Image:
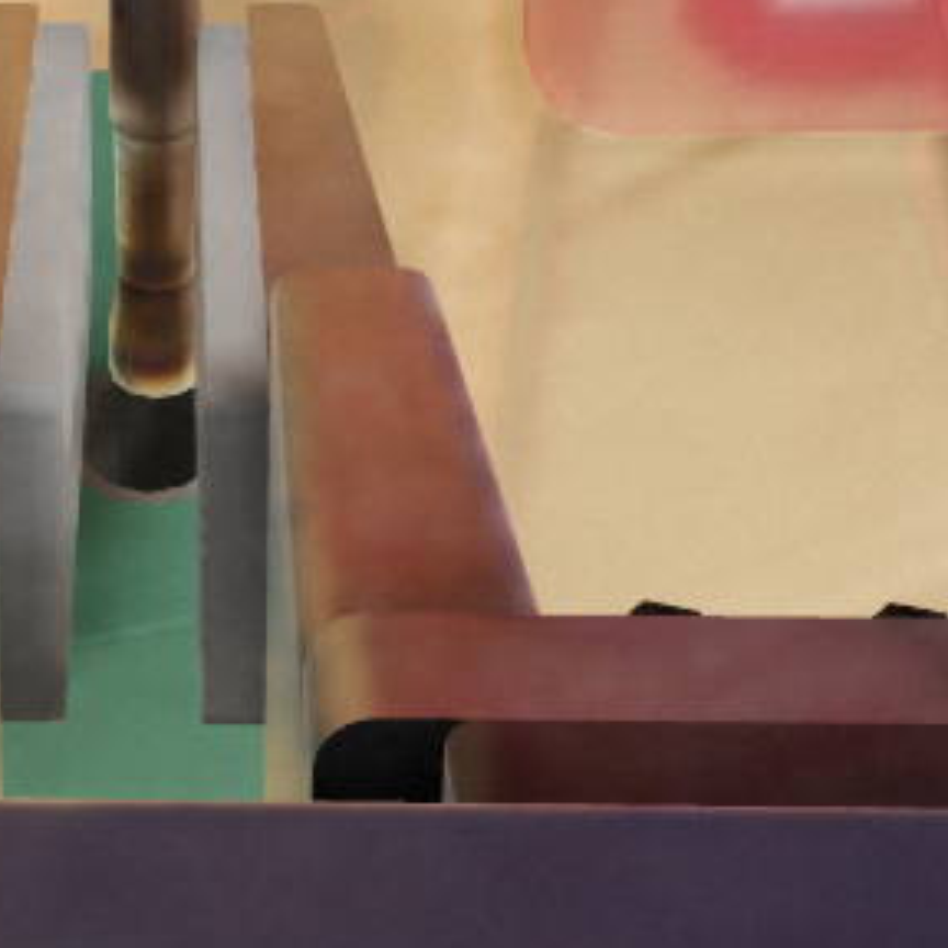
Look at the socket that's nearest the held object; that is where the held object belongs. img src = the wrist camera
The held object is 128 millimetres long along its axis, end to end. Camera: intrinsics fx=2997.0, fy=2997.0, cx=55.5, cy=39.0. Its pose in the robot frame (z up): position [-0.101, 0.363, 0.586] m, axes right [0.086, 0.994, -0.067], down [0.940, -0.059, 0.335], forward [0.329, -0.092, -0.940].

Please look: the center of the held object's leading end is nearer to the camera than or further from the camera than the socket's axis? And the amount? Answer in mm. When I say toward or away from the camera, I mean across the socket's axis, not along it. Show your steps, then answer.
Leading end at (156, 368), socket at (149, 432)
Gap along the axis ≈ 4.0 mm
Pushed straight in, it lands at (157, 407)
Its miss has a component of 24.6 px further from the camera
Scale that way ≈ 12.36 px/mm
Offset = 24.6 / 12.36 = 2.0 mm
=> Further, 2.0 mm
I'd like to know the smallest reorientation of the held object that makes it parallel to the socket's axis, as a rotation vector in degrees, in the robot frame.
[1, 13, 0]
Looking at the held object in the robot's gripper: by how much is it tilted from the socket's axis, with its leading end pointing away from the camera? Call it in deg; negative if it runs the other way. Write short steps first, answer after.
Leading end at (156, 368)
20 mm back along its center line: (157, 102)
If it were straight, that would be at (151, 151)
The difference has a component of 55.1 px further from the camera
At about 12.18 px/mm, that's 55.1 / 12.18 = 4.5 mm
Its tail end leans asin(4.5 / 20) = 13° that way, so its leading end points nearer to the camera
=> -13
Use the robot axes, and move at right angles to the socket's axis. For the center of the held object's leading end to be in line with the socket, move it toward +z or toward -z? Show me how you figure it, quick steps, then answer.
Move to the right ≈ -0.5 mm, along [0.05, 1.00, -0.05]
Move further from the camera ≈ -2.0 mm, along [-0.42, -0.02, -0.91]
z: -0.5 × -0.05 + -2.0 × -0.91 = 1.8 mm
=> +z
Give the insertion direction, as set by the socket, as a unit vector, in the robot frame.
[0.90, -0.07, -0.42]
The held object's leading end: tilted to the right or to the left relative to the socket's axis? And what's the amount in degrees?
Left, 1°
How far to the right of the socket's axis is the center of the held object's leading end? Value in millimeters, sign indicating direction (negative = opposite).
+0.5
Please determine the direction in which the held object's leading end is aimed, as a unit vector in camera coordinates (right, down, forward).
[0.02, 0.85, 0.52]
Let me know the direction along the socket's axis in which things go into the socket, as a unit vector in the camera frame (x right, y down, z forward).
[0.04, 0.71, 0.70]
